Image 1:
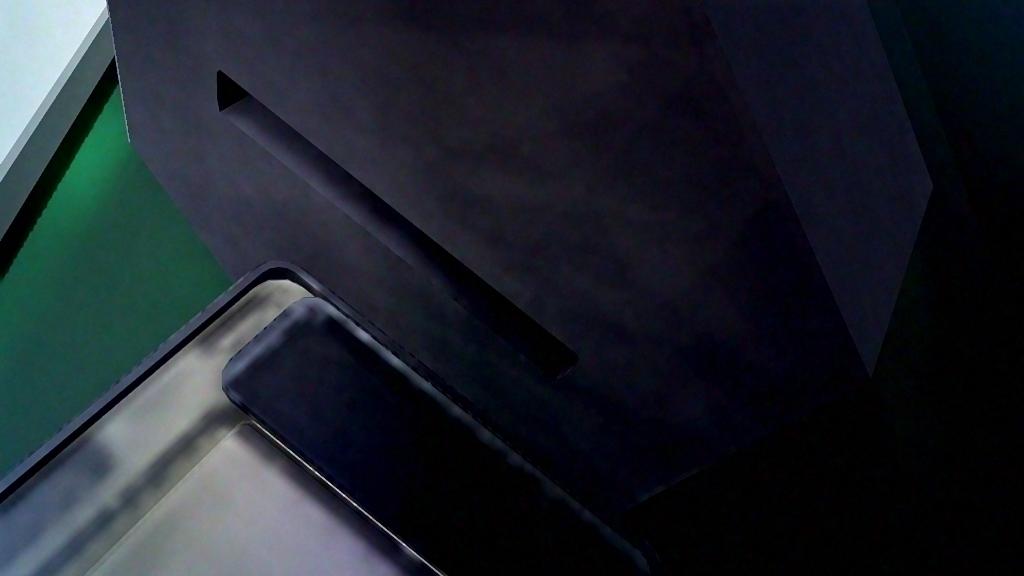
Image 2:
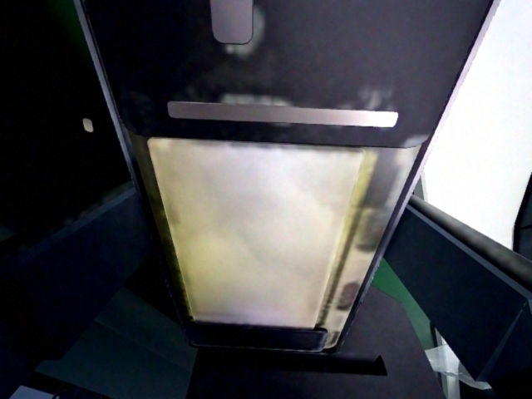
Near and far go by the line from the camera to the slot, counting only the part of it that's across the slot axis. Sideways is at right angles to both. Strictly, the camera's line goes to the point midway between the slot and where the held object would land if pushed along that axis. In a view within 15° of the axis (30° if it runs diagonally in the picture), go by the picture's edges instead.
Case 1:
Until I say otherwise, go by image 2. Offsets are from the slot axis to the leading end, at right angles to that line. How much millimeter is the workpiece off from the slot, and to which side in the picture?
29 mm to the left
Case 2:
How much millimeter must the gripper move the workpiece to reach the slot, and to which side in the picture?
29 mm to the right
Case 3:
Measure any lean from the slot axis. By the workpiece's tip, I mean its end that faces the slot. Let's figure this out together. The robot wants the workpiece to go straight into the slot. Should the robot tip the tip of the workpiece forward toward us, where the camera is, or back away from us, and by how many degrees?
Back away from us, 3 degrees.
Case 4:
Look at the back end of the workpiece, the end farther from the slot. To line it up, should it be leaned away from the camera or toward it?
Toward it
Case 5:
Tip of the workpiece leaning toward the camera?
Yes
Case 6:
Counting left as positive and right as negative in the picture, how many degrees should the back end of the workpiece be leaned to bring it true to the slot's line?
-2°
